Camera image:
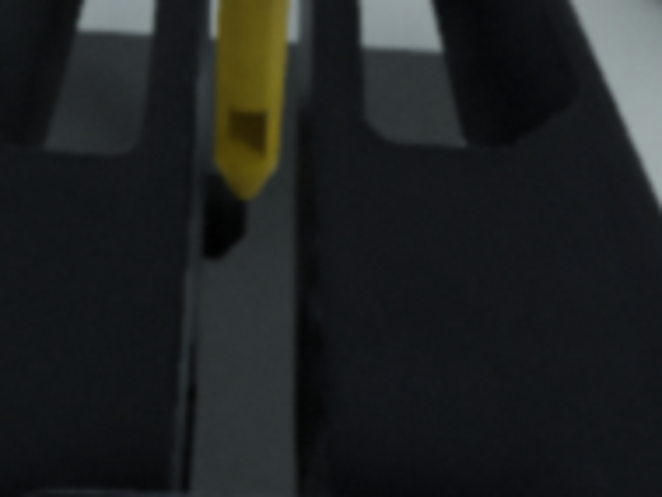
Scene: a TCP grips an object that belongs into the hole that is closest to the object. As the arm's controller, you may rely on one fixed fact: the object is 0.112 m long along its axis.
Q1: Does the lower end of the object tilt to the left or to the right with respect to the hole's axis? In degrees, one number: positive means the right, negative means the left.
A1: 1
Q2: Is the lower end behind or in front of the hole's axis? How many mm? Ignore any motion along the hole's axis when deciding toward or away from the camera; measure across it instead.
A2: In front, 0.1 mm
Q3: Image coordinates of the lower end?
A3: (245, 189)
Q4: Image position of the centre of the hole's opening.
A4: (203, 214)
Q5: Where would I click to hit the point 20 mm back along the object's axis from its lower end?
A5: (248, 107)
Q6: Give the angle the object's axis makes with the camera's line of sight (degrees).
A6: 24 degrees
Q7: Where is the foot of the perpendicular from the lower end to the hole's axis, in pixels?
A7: (205, 185)
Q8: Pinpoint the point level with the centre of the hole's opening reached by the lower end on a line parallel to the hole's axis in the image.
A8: (242, 218)
